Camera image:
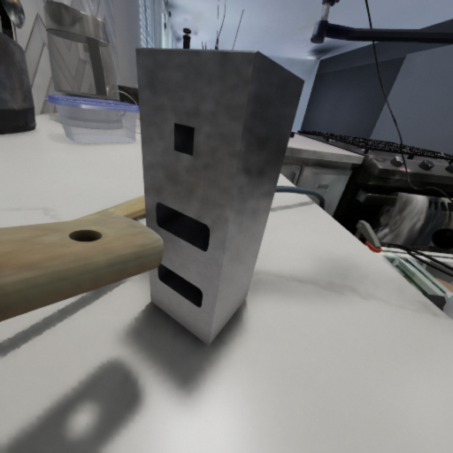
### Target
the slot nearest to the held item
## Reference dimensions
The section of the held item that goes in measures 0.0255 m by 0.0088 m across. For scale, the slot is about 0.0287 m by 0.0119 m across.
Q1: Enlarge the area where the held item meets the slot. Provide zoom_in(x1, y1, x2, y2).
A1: zoom_in(0, 130, 270, 400)
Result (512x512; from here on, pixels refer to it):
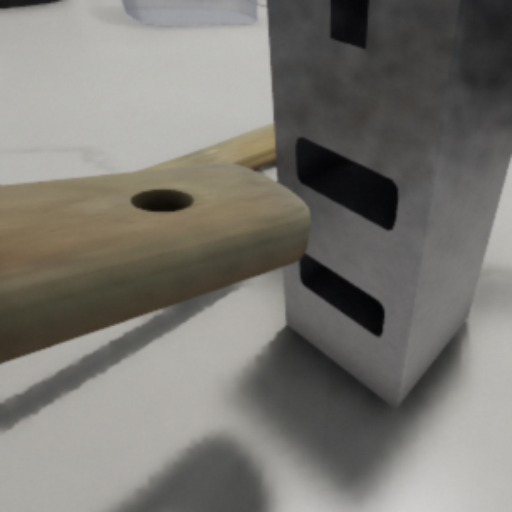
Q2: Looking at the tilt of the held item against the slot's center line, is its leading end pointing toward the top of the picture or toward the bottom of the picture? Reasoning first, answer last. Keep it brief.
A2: Leading end at (280, 202)
20 mm back along its center line: (157, 228)
If it were straight, that would be at (164, 257)
The difference has a component of 28.9 px toward the top of the picture
At about 7.19 px/mm, that's 28.9 / 7.19 = 4.0 mm
Its back end leans asin(4.0 / 20) = 12° that way, so its leading end points toward the bottom of the picture
Answer: down
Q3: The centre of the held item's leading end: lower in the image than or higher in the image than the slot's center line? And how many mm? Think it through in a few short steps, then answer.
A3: Leading end at (280, 202), slot at (342, 182)
Gap along the axis ≈ 14.8 mm
Pushed straight in, it lands at (339, 175)
Its miss has a component of 7.6 px toward the top of the picture
Scale that way ≈ 4.82 px/mm
Offset = 7.6 / 4.82 = 1.6 mm
Answer: higher, 1.6 mm
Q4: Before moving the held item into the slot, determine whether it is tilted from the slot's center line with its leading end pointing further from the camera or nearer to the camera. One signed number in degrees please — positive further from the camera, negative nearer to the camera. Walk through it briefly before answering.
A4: If it were straight, the held item would be seen about 60° from end-on
It's seen about 56° from end-on
Its back end leans 60 - 56 = 4° nearer to the camera, so its leading end points further from the camera
Answer: 4
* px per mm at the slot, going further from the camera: 3.0
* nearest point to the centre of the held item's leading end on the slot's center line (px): (284, 210)
